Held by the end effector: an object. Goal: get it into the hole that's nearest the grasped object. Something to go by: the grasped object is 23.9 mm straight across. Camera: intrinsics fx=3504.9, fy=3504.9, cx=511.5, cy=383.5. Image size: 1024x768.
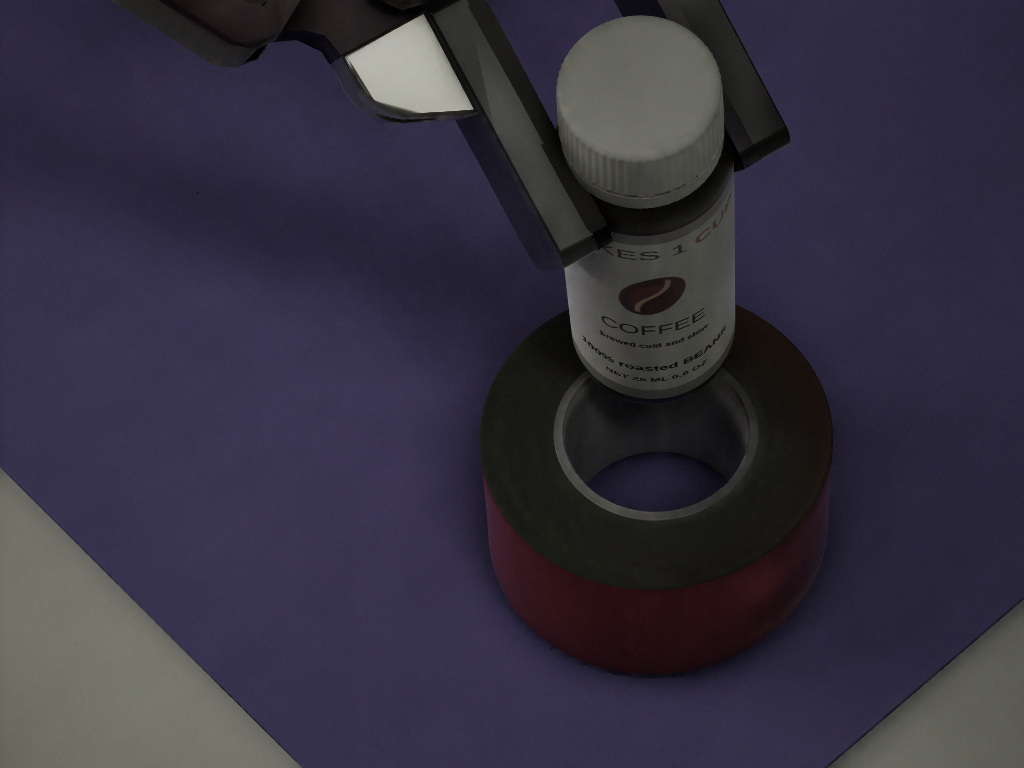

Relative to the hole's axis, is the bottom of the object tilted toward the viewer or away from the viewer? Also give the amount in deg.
away, 11°
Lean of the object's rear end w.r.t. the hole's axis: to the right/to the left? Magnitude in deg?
left, 1°
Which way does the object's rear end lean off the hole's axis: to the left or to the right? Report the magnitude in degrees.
left, 1°
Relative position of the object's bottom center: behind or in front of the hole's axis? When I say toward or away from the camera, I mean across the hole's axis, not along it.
behind
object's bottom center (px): x=653, y=333
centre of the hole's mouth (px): x=656, y=431
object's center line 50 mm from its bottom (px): x=644, y=183
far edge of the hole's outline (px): x=654, y=355
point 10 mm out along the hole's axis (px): x=655, y=393
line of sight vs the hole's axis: 33°
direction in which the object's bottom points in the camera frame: [0.06, 0.39, 0.92]
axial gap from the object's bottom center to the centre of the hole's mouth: 4 mm
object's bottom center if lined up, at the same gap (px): x=655, y=415
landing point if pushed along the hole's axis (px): x=654, y=349
